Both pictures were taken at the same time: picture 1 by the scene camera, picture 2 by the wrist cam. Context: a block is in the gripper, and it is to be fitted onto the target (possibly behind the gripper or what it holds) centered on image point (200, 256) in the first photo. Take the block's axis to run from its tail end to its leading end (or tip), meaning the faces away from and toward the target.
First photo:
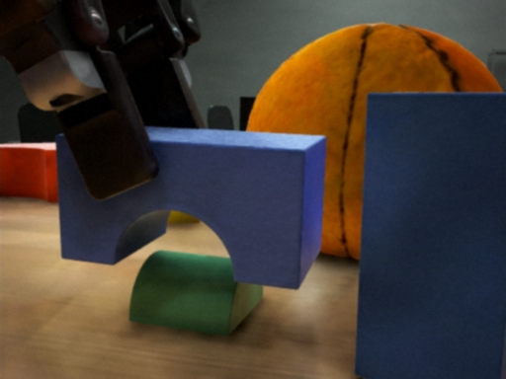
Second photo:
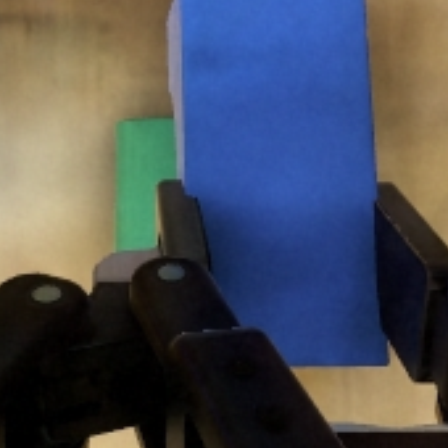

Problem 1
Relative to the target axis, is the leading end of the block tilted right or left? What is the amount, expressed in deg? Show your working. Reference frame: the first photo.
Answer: Leading end at (195, 255)
30 mm back along its center line: (196, 162)
If it were straight, that would be at (195, 161)
The difference has a component of 0.5 px right
At about 3.24 px/mm, that's 0.5 / 3.24 = 0.2 mm
Its tail end leans asin(0.2 / 30) = 0° that way
Answer: 0°
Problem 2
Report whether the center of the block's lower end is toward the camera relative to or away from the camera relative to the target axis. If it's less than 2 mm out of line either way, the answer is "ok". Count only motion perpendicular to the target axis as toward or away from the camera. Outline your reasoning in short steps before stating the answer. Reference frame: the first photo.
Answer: Leading end at (195, 255), target at (200, 256)
Gap along the axis ≈ 4.6 mm
Pushed straight on, it lands at (196, 268)
Its miss has a component of 12.6 px toward the camera
Scale that way ≈ 0.85 px/mm
Offset = 12.6 / 0.85 = 14.8 mm
Answer: Toward
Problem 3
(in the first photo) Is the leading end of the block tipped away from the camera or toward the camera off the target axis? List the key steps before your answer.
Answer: If it were straight, the block would be seen about 74° from end-on
It's seen about 71° from end-on
Its tail end leans 74 - 71 = 3° toward the camera, so its leading end points away from the camera
Answer: Away
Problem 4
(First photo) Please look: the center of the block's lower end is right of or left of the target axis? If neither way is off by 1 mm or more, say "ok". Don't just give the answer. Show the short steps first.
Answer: Leading end at (195, 255), target at (200, 256)
Gap along the axis ≈ 4.6 mm
Pushed straight on, it lands at (196, 268)
Its miss has a component of 4.6 px left
Scale that way ≈ 3.0 px/mm
Offset = 4.6 / 3.0 = 1.5 mm
Answer: Left
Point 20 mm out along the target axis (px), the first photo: (200, 199)
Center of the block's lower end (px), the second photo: (247, 171)
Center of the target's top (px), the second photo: (186, 190)
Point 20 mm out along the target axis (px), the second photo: (191, 191)
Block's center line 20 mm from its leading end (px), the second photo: (263, 167)
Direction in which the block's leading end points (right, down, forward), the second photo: [0.00, 0.15, 0.99]
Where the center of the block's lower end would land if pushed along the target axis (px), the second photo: (245, 171)
